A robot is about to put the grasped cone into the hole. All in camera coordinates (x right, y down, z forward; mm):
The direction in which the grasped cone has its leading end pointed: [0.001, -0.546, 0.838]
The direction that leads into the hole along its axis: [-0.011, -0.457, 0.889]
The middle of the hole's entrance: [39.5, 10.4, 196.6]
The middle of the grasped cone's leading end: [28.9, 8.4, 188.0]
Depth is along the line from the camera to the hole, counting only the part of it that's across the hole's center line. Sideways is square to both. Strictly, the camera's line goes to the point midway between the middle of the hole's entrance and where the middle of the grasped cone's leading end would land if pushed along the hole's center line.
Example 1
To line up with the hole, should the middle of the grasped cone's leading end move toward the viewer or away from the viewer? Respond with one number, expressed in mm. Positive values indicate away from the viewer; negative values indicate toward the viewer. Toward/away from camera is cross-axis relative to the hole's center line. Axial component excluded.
+9.0
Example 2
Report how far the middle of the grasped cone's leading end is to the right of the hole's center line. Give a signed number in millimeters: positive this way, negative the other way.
-8.1
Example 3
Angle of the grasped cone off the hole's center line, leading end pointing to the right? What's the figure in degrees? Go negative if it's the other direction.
+3
